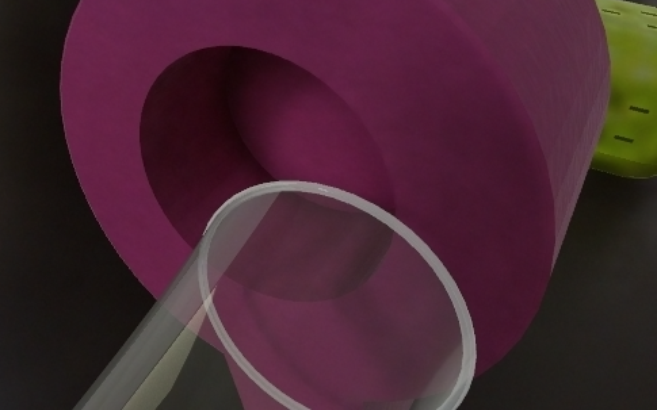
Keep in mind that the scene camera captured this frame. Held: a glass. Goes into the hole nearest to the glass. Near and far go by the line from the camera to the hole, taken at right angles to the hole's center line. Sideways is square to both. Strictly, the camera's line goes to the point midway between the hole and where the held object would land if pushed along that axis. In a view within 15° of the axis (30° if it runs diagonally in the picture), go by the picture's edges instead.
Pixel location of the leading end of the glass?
[322, 309]

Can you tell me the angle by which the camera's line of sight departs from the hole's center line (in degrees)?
43°

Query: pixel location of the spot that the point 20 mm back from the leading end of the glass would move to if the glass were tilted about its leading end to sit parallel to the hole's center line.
[265, 389]

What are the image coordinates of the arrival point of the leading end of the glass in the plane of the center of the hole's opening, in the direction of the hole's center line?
[341, 283]

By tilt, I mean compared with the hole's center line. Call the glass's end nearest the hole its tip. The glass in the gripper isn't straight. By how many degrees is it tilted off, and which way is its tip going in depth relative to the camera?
5°, tip away from the camera

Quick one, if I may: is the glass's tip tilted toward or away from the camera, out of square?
Away

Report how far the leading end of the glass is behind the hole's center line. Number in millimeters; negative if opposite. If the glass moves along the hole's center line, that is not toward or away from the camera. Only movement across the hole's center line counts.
5.0
